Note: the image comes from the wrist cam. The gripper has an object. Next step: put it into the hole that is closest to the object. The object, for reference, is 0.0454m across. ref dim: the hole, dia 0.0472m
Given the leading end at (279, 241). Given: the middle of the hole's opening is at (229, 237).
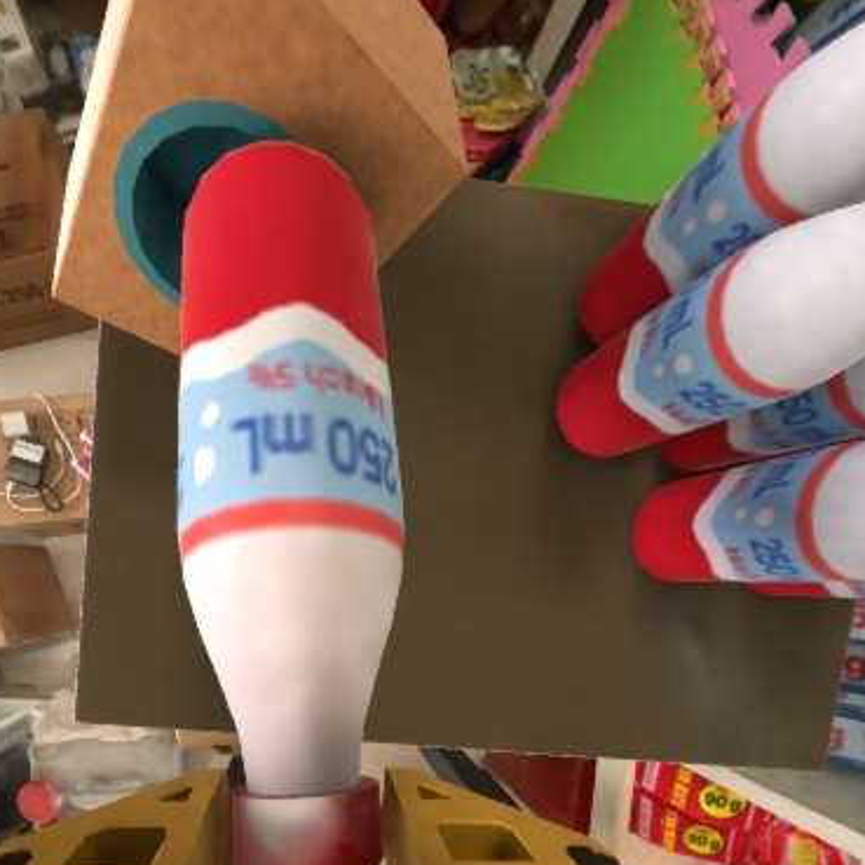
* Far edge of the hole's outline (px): (234, 314)
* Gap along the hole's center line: 7.8 mm
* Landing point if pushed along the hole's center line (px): (279, 218)
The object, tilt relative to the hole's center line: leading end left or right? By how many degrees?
Left, 1 degree
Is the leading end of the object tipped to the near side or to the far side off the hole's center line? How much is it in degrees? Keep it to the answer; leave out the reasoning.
Near side, 1 degree
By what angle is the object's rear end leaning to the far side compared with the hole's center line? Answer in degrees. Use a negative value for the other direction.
1
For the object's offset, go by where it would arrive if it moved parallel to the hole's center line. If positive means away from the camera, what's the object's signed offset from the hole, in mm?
-6.2 mm
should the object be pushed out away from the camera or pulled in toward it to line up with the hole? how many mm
pushed out away from the camera, 6.2 mm
